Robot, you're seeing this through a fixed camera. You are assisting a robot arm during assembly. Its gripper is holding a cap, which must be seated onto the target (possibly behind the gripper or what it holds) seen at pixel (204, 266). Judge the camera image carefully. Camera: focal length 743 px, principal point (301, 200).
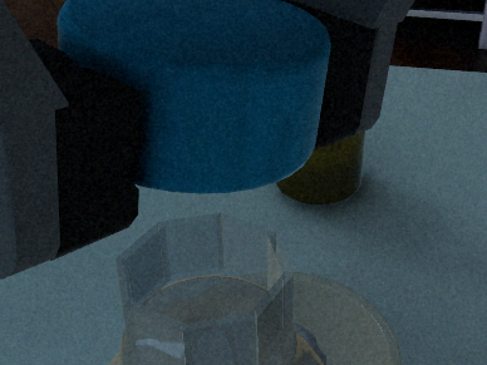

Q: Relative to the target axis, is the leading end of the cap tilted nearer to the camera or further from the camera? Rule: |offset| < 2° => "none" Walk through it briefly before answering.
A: Leading end at (191, 133)
10 mm back along its center line: (196, 57)
If it were straight, that would be at (185, 60)
The difference has a component of 2.9 px further from the camera
At about 3.74 px/mm, that's 2.9 / 3.74 = 0.8 mm
Its upper end leans asin(0.8 / 10) = 5° that way, so its leading end points nearer to the camera
Answer: Nearer
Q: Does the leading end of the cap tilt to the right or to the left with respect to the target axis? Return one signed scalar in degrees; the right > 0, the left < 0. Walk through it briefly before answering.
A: Leading end at (191, 133)
10 mm back along its center line: (196, 57)
If it were straight, that would be at (185, 60)
The difference has a component of 10.7 px to the right
At about 8.62 px/mm, that's 10.7 / 8.62 = 1.2 mm
Its upper end leans asin(1.2 / 10) = 7° that way, so its leading end points to the left
Answer: -7
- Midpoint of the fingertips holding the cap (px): (187, 180)
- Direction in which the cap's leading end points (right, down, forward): [-0.13, 0.85, 0.51]
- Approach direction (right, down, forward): [-0.02, 0.81, 0.59]
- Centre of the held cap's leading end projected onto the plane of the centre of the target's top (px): (202, 267)
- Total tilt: 8°
